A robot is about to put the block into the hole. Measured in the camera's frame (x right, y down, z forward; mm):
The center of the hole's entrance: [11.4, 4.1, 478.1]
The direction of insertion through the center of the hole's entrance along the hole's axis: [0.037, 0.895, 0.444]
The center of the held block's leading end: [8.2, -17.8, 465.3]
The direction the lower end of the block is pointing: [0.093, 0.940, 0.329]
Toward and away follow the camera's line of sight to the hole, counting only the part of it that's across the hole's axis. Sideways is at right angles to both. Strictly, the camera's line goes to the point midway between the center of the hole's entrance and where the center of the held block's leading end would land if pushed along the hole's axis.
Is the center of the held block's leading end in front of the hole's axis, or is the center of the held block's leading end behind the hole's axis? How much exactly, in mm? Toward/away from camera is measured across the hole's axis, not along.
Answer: in front, 1.8 mm
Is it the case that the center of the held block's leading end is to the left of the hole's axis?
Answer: yes
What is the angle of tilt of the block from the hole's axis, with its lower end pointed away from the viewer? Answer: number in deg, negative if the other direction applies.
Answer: -7.1
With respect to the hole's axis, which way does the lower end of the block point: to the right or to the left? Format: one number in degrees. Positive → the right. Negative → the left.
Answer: 3.3
